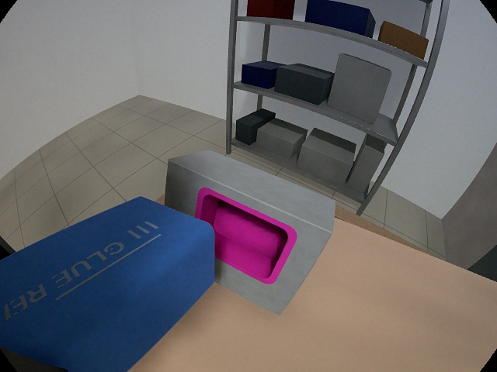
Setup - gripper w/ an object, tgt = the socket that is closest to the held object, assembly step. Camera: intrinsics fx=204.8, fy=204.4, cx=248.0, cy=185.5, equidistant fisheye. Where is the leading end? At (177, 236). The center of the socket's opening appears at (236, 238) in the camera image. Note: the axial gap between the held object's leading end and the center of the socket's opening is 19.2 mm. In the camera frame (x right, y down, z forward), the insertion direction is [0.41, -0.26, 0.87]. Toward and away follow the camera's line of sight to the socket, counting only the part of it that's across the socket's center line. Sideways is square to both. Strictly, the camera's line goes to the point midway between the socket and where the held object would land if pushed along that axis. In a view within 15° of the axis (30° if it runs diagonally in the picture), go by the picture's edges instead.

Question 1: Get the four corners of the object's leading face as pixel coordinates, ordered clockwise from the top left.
(144, 194), (217, 222), (216, 278), (151, 244)
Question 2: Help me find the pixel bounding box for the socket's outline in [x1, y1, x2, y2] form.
[196, 191, 291, 281]
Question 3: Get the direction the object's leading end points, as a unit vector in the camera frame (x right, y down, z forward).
[0.41, -0.27, 0.87]
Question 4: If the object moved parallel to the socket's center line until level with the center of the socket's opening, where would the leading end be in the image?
(208, 216)
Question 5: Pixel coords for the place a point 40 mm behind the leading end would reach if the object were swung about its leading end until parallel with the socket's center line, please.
(79, 300)
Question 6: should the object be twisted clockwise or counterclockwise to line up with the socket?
clockwise
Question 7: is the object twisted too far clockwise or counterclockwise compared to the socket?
counterclockwise
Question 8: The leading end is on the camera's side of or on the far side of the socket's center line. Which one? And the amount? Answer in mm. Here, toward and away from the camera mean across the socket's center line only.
Far side, 4.2 mm
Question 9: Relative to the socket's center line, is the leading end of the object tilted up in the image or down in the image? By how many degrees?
Up, 0.4°
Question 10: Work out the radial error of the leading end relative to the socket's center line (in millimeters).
15.3 mm
